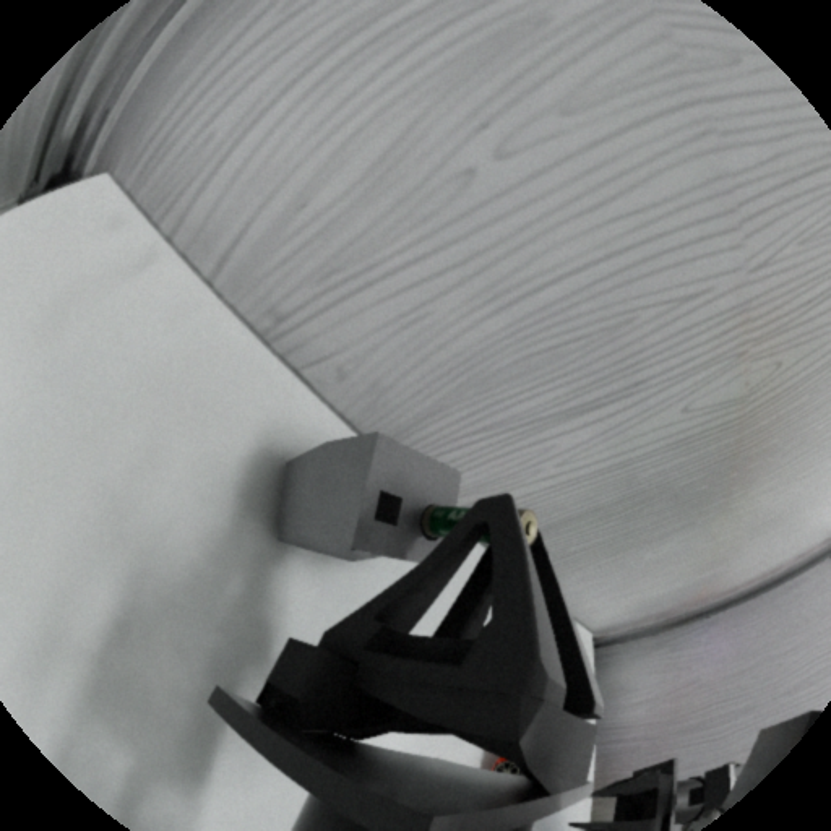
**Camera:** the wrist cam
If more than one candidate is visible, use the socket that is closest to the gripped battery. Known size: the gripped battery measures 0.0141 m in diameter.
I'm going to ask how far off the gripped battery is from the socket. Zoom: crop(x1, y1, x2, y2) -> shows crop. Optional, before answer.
crop(340, 460, 510, 630)
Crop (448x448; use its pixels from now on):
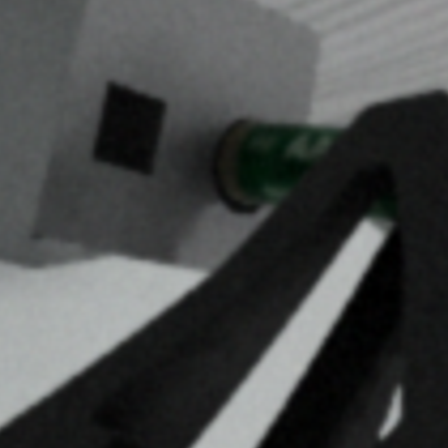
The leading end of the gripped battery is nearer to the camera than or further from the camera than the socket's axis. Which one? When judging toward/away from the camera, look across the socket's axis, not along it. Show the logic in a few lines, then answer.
Leading end at (245, 161), socket at (248, 166)
Gap along the axis ≈ 4.7 mm
Pushed straight in, it lands at (226, 160)
Its miss has a component of 22.5 px nearer to the camera
Scale that way ≈ 3.96 px/mm
Offset = 22.5 / 3.96 = 5.7 mm
So: nearer
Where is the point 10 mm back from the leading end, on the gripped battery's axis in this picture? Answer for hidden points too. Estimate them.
(289, 166)
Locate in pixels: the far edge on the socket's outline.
(280, 168)
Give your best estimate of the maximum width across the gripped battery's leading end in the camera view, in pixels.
82 px
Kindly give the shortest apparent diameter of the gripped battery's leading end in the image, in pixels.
59 px
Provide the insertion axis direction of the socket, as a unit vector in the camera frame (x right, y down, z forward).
[-0.69, 0.16, 0.71]
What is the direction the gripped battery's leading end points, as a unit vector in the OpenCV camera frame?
[-0.66, 0.14, 0.74]
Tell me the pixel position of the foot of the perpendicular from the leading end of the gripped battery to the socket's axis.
(267, 167)
